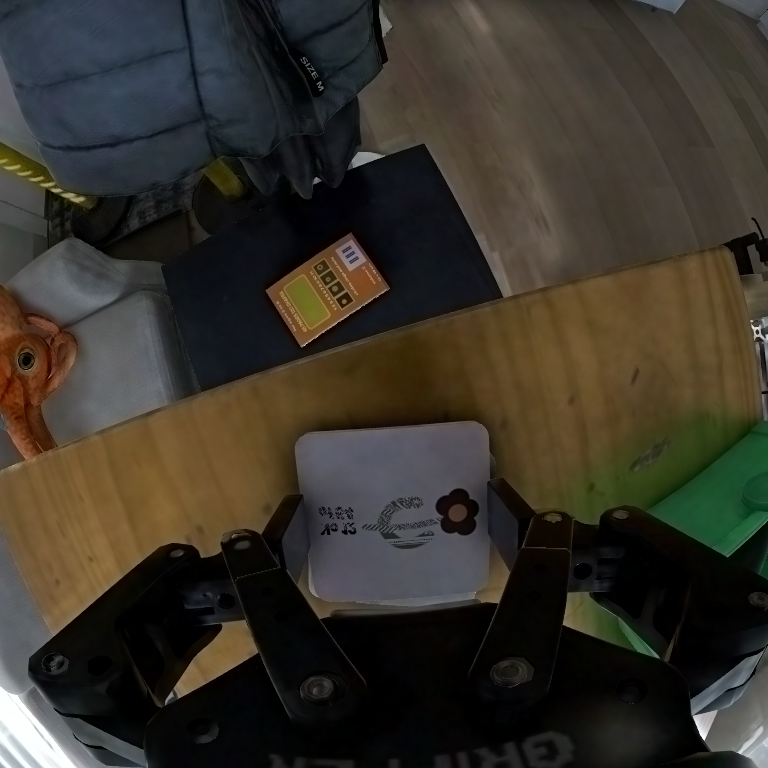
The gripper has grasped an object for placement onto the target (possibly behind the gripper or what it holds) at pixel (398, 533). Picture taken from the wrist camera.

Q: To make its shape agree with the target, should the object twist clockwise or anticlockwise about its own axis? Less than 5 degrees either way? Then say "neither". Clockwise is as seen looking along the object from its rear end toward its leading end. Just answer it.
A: Clockwise

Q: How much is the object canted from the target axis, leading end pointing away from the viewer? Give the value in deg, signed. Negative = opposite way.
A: -0.3

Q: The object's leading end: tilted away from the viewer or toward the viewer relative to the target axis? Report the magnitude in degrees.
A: Toward, 0.3 degrees

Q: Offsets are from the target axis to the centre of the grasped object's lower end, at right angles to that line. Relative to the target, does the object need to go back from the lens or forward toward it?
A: Back from the lens, 7.6 mm.

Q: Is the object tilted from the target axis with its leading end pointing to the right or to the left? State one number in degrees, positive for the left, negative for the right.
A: 0.8

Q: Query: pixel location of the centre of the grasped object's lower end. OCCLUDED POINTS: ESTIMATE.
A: (397, 518)

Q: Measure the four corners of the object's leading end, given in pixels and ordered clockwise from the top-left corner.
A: (295, 432), (485, 419), (486, 584), (318, 596)

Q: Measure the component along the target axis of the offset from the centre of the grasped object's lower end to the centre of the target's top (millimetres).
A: 2.4 mm

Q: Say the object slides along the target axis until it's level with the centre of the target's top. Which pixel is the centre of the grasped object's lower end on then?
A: (396, 515)
